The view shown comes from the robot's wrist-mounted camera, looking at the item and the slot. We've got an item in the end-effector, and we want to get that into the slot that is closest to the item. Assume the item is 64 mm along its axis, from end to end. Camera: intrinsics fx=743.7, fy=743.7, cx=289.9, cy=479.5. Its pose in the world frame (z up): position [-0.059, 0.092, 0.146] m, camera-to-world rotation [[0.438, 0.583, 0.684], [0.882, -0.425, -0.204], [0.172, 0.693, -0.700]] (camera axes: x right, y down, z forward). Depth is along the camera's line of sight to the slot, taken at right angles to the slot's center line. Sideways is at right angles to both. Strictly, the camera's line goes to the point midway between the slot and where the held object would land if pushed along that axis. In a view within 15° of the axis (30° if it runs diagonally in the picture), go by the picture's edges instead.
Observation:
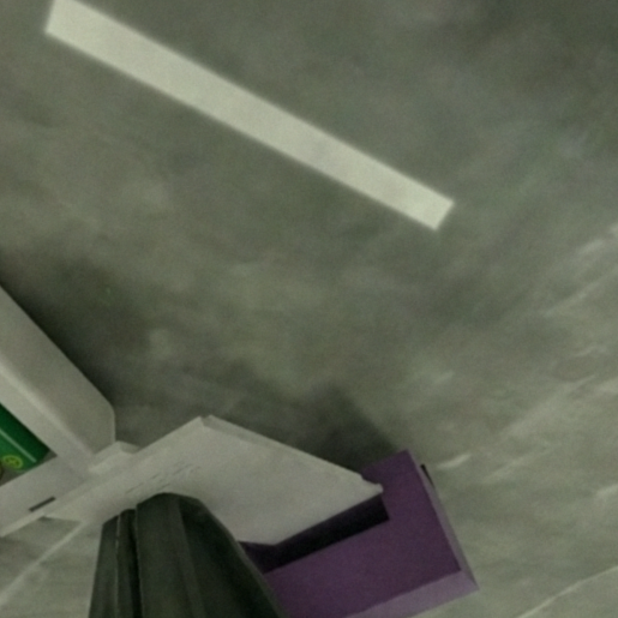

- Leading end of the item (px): (327, 515)
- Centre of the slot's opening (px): (315, 532)
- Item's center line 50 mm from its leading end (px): (174, 479)
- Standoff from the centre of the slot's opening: 1.7 mm
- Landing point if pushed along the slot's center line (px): (330, 517)
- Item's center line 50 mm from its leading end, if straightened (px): (217, 443)
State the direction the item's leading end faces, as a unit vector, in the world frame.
[0.88, 0.14, -0.46]
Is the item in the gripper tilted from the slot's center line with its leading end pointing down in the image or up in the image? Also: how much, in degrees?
Up, 7.7 deg
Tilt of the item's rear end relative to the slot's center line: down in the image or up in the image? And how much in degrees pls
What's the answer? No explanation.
Down, 7.7 deg
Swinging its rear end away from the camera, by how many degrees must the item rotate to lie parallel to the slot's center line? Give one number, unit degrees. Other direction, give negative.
-3.2
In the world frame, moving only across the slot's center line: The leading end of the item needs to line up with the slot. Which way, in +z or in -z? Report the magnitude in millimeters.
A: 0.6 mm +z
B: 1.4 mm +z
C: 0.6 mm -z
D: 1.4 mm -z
B
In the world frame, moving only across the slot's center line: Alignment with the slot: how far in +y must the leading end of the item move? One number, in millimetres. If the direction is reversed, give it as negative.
-3.8
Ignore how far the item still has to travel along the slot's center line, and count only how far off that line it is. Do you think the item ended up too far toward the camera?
Yes
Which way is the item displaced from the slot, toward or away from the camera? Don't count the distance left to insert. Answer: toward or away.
toward
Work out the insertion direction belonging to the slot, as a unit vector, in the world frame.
[0.90, 0.00, -0.43]
